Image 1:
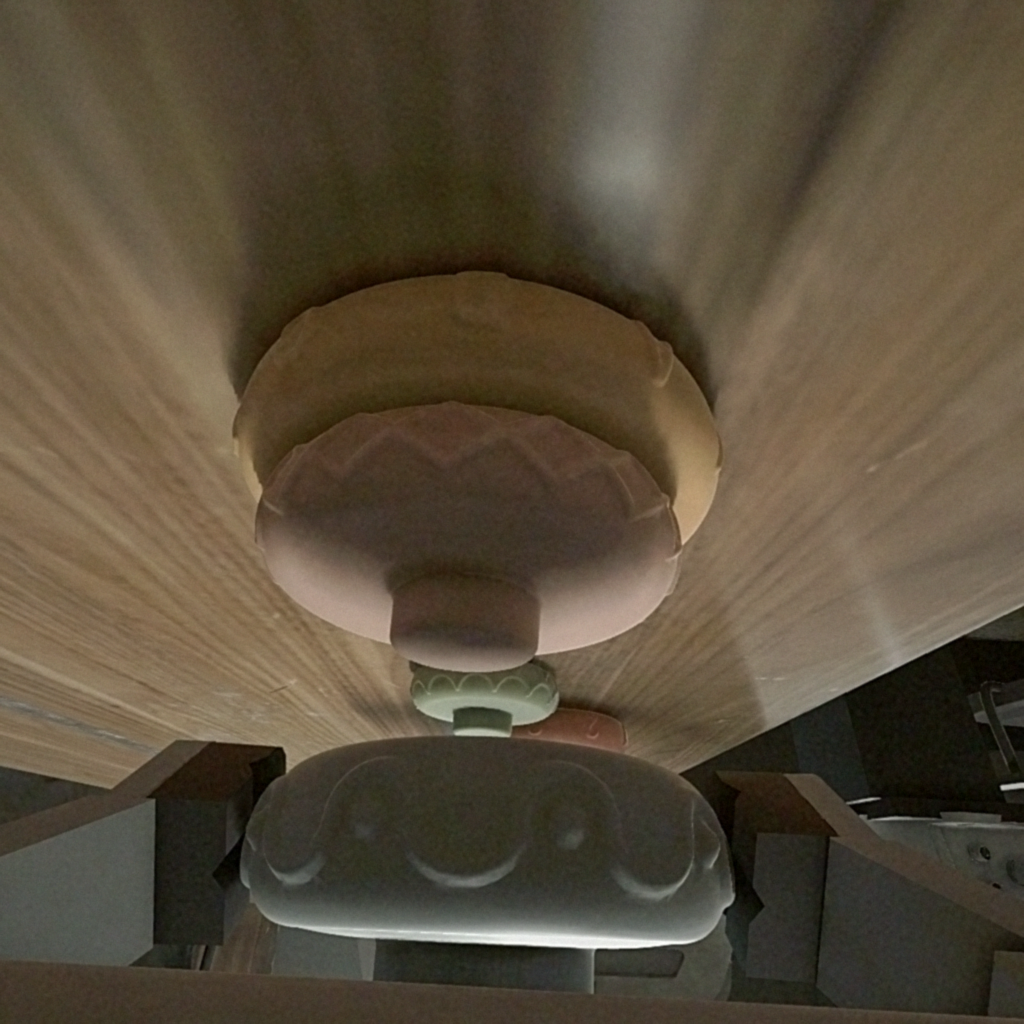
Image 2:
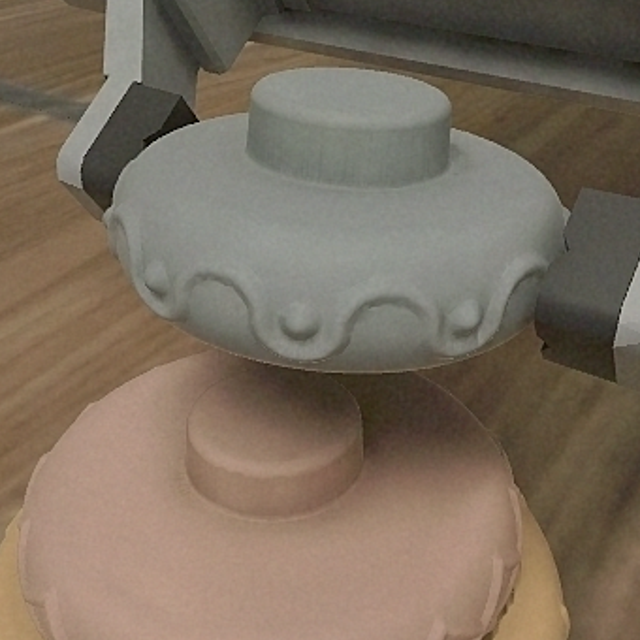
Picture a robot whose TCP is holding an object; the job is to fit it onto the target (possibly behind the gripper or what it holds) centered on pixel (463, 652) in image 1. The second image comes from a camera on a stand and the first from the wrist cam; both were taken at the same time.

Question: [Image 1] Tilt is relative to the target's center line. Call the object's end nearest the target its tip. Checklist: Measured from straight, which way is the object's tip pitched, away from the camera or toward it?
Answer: The tip is pitched 5° away from the camera.
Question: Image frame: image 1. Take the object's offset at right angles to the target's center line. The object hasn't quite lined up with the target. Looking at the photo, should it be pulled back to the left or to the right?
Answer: It should be pulled back to the left.
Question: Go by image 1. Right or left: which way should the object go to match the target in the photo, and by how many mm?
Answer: Left, 6.2 mm
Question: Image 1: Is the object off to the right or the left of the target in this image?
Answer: The right
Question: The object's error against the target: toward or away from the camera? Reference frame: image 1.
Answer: Toward
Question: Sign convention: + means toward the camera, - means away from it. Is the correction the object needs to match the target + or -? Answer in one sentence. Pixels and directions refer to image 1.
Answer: The correction is -.
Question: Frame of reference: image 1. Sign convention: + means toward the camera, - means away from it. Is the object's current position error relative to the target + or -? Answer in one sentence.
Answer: The error is +.
